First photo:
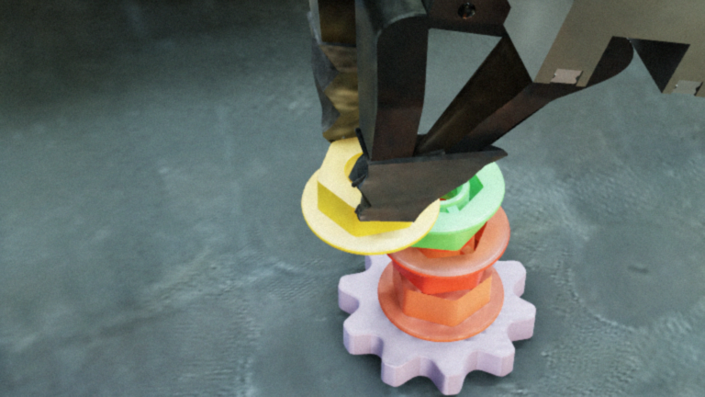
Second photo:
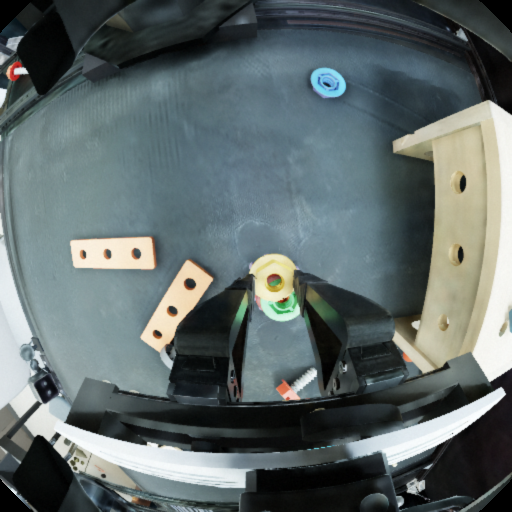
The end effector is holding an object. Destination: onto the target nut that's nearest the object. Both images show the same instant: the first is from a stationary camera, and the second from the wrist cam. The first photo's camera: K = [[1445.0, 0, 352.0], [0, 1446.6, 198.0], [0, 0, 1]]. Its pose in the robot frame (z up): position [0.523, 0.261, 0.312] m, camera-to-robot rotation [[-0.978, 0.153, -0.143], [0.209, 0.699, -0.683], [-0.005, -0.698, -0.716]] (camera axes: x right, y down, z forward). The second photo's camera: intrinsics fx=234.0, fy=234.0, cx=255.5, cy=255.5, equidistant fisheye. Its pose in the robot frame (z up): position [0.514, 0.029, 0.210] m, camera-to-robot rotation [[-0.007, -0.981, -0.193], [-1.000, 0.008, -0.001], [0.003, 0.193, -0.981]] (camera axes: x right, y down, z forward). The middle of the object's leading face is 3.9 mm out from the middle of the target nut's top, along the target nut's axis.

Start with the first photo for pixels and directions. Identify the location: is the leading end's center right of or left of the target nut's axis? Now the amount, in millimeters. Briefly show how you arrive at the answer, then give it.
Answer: Leading end at (370, 205), target nut at (437, 181)
Gap along the axis ≈ 3.9 mm
Pushed straight on, it lands at (370, 216)
Its miss has a component of 66.0 px left
Scale that way ≈ 3.93 px/mm
Offset = 66.0 / 3.93 = 16.8 mm
=> Left, 16.8 mm
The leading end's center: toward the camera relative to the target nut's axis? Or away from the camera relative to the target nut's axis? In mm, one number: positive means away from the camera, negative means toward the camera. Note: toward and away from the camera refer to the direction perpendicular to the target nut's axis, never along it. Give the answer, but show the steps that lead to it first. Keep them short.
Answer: The first photo: leading end at (370, 205), target nut at (437, 181)
The second photo: leading end at (273, 277), target nut at (283, 301)
Let g be the gap along the axis, d the offset away from the first photo's camera, and s the offset to the right in the first photo
s ≈ -16.8 mm
In the first photo it looks -6.7 mm out along the axis: 0.71 g + 0.71 d + 0.02 s = -6.7
In the second photo it looks -2.0 mm across the axis (right is positive): 0.85 d - 0.53 s = -2.0
Solving: g = 3.9 mm, d = -12.8 mm
=> -12.8
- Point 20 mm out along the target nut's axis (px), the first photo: (440, 124)
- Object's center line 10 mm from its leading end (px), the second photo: (274, 281)
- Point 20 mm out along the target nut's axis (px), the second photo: (287, 312)
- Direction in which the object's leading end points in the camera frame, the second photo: [0.01, -0.19, 0.98]
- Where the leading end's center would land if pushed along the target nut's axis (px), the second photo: (273, 276)
